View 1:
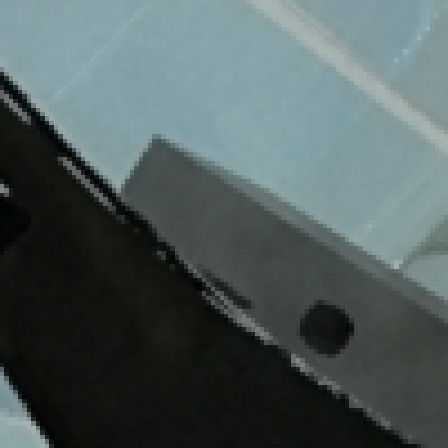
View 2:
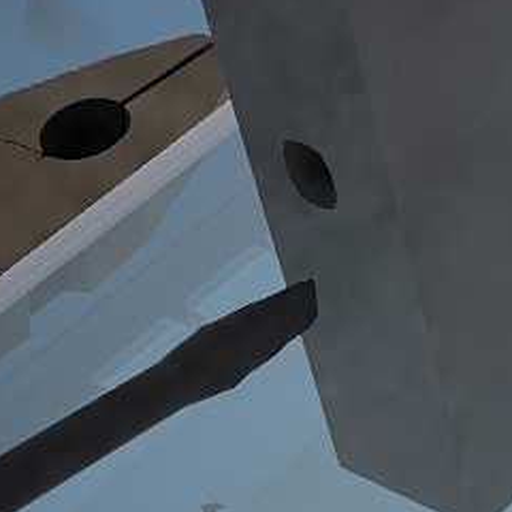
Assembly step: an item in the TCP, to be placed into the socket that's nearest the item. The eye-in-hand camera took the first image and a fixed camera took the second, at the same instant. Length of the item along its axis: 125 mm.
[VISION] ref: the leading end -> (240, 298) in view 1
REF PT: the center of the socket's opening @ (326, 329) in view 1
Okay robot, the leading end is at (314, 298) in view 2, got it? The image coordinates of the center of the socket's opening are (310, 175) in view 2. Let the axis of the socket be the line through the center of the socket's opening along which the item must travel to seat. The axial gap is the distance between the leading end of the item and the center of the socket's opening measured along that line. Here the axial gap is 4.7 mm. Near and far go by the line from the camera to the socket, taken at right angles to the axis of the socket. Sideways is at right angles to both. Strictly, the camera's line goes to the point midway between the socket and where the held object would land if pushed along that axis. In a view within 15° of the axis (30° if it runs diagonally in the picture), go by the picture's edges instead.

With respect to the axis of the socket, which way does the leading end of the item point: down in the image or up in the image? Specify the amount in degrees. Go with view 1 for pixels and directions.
0°
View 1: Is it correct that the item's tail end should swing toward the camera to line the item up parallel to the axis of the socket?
No
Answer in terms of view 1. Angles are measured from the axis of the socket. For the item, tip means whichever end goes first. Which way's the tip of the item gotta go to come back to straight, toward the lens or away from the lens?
Toward
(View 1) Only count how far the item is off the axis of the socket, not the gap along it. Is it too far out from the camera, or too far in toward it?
Too far out from the camera, 9.4 mm.
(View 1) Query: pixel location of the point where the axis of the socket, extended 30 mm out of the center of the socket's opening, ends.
(176, 277)
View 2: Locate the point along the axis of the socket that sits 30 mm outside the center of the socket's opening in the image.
(52, 395)
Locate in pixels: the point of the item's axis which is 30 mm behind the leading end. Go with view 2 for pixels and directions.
(34, 467)
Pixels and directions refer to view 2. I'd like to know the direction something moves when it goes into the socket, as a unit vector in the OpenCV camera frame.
[0.60, -0.59, 0.53]
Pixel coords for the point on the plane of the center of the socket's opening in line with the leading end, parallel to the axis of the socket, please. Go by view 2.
(350, 265)
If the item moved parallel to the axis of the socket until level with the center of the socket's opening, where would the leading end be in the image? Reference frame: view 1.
(261, 305)
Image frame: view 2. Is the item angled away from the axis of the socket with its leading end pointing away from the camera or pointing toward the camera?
Away
